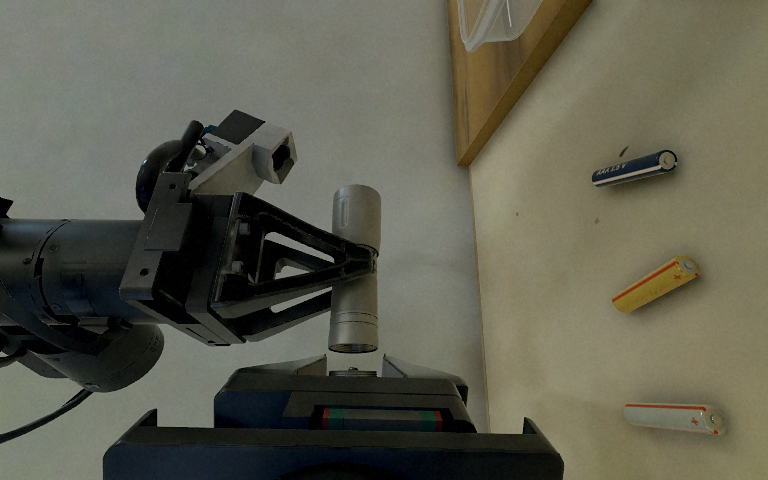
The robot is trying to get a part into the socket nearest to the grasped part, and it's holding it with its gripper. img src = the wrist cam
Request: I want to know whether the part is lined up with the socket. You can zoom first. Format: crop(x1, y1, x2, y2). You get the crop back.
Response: crop(320, 300, 420, 400)
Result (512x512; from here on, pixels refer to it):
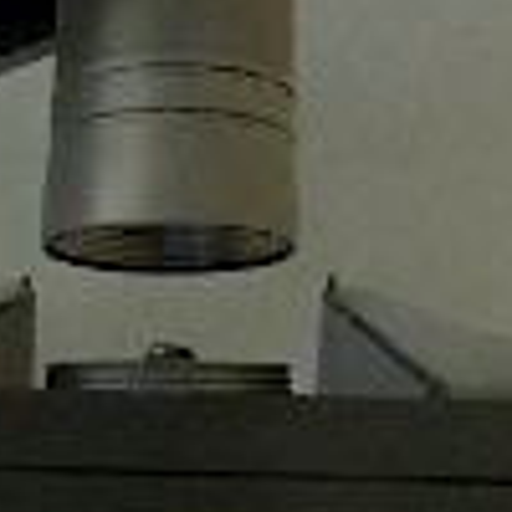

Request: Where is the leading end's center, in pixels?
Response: [170, 342]

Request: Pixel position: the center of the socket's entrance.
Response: [170, 250]

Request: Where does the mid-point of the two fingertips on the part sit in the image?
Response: [176, 347]

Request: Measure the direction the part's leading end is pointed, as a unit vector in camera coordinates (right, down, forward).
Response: [0.00, -0.93, 0.38]

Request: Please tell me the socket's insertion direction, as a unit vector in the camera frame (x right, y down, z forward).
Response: [-0.01, -0.87, 0.49]

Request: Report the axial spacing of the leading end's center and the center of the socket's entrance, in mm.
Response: 10.0

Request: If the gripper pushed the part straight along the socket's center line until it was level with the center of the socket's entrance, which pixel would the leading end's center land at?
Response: [173, 235]

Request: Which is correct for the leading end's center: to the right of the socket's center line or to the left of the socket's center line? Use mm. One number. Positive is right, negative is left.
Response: +0.3

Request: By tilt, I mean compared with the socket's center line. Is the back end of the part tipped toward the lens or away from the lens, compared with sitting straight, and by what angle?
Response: Away from the lens, 7°

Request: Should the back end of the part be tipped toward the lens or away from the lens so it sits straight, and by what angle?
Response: Toward the lens, 7°

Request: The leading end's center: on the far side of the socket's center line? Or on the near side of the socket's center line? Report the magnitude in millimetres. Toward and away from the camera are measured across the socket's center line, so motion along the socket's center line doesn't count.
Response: Unclear from this view: probably between 12.0 mm to the near side and 1.0 mm to the near side. A closer look or another angle would help.

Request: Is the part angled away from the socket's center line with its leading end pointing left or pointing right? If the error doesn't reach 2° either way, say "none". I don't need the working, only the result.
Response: none

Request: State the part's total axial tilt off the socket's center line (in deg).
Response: 7
